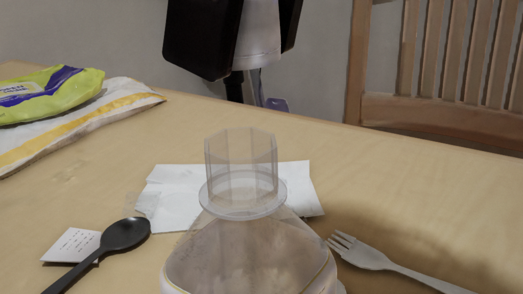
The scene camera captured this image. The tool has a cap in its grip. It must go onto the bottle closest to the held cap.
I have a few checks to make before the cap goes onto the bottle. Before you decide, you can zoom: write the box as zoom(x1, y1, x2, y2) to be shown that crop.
zoom(130, 30, 320, 220)
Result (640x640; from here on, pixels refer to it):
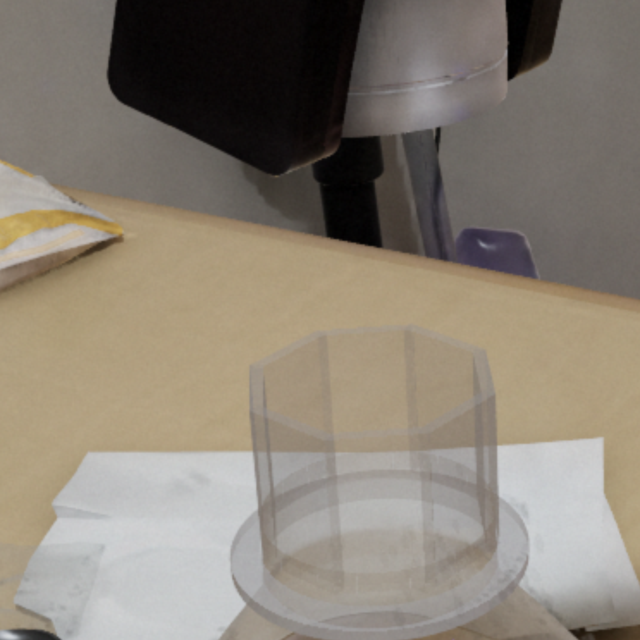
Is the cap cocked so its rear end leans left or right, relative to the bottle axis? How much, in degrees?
Right, 1°
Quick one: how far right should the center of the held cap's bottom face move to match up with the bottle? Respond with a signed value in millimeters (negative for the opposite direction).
1
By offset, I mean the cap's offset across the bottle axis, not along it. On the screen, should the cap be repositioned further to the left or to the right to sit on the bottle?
It should be repositioned further to the right.
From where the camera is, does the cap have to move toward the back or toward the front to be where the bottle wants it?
front
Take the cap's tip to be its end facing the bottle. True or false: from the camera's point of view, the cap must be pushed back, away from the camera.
False
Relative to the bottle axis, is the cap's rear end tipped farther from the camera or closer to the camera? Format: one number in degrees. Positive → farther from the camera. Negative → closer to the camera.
5
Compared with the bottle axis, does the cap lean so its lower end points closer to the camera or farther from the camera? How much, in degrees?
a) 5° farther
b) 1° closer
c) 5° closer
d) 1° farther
c
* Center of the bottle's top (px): [369, 378]
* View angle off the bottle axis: 63°
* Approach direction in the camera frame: [0.04, 0.89, 0.46]
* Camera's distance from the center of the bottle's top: 20.7 cm
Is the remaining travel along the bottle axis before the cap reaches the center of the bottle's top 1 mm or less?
No
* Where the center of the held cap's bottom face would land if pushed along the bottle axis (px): [360, 366]
